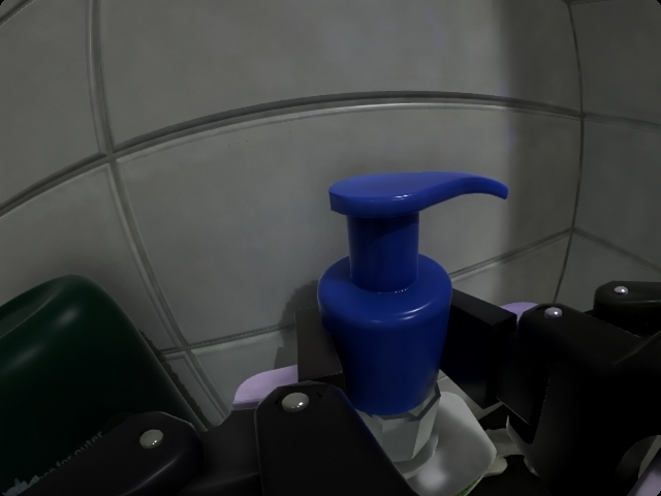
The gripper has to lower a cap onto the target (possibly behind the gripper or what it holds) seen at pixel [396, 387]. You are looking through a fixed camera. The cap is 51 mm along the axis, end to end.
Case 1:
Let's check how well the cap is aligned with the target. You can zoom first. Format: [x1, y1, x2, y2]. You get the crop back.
[240, 100, 600, 460]
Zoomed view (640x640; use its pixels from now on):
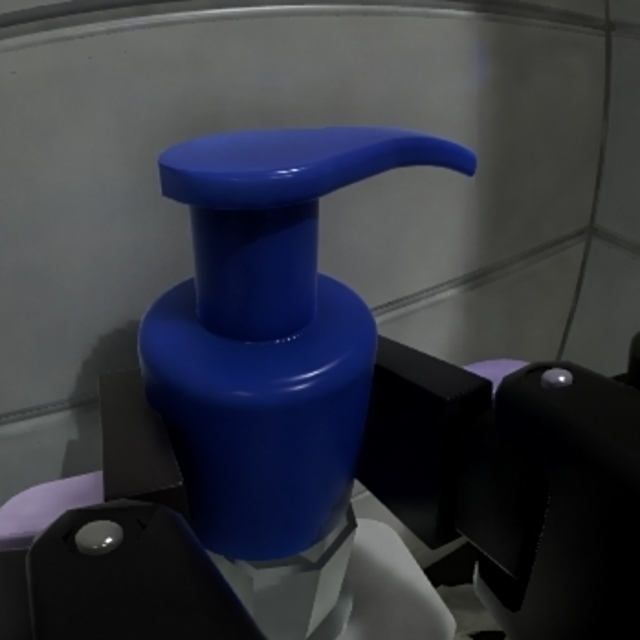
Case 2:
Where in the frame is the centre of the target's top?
(277, 511)
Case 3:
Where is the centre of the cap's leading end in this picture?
(256, 480)
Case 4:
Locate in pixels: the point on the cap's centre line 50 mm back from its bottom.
(250, 159)
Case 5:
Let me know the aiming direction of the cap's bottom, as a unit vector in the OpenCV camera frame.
[0.11, 0.90, 0.43]
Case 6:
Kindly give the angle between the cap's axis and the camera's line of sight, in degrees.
39 degrees
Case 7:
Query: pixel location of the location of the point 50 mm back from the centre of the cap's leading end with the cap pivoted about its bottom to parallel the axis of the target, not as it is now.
(241, 159)
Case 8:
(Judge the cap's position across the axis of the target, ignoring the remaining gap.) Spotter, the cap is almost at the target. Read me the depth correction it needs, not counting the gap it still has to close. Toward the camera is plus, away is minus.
+3.9 mm
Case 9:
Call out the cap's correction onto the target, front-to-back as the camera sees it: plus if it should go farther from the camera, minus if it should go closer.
-3.9 mm
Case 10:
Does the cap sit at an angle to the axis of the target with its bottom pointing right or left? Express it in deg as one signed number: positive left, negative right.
1
